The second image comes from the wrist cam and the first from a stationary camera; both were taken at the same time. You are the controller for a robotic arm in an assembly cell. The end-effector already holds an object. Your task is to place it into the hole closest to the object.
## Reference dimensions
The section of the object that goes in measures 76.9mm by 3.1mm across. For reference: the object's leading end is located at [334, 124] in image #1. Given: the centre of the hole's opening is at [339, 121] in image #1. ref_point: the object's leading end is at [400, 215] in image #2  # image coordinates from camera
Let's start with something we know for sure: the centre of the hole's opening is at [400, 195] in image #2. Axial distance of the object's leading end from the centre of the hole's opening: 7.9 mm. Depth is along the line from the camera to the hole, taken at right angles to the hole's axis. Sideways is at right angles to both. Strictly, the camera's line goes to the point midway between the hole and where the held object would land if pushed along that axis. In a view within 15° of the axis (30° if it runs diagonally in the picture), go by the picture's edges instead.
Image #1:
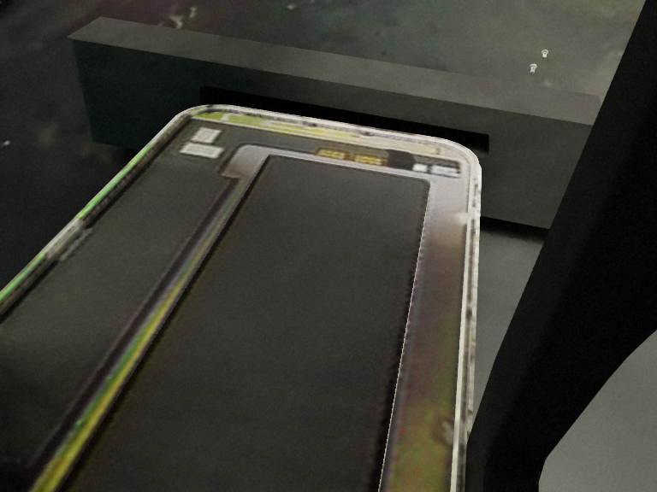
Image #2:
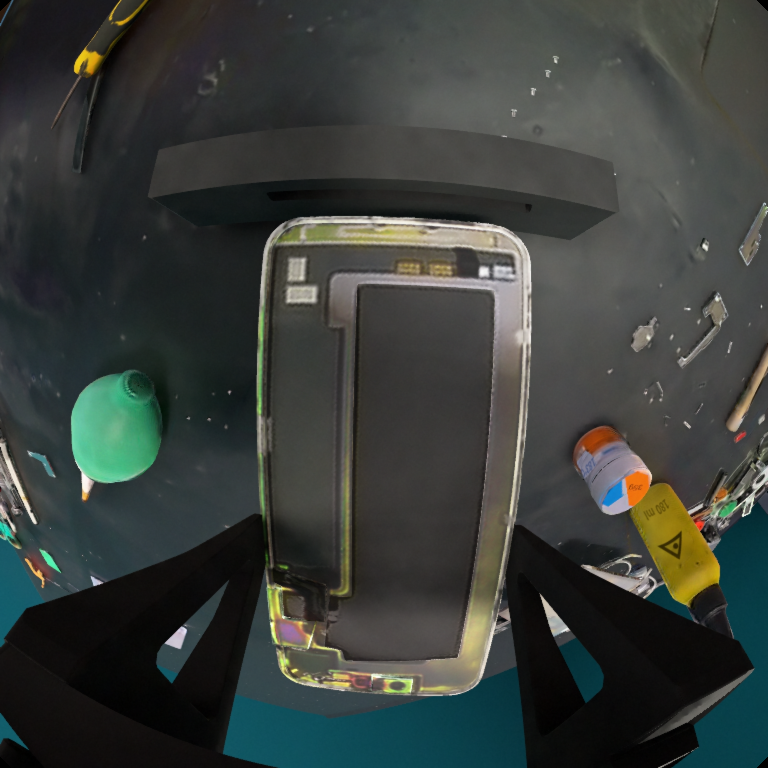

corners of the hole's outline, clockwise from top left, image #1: [199, 84], [493, 135], [487, 159], [201, 108]
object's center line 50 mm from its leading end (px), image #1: [275, 235]
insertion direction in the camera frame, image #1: [0.23, -0.61, 0.76]
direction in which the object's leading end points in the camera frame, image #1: [0.24, -0.59, 0.77]
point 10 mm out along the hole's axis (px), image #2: [399, 226]
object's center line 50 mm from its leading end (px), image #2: [391, 393]
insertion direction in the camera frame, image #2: [0.05, -1.00, -0.08]
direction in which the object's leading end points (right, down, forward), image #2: [0.05, -1.00, -0.06]
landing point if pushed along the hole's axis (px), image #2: [401, 191]
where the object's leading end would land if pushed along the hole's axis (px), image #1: [341, 111]

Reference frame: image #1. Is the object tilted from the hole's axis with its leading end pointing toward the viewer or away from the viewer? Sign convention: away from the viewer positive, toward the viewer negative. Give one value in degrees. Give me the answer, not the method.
1

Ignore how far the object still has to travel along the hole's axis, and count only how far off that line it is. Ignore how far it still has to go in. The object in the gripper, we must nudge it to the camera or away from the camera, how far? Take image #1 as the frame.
Away from the camera, 2.9 mm.

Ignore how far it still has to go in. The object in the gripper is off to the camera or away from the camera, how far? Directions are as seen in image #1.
To the camera, 2.9 mm.

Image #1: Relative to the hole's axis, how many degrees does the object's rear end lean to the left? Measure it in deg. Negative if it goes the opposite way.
1

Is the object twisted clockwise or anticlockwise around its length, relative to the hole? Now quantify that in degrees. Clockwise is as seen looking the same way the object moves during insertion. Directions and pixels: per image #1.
anticlockwise, 1°

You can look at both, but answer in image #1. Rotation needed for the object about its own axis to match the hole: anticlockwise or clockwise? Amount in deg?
clockwise, 1°
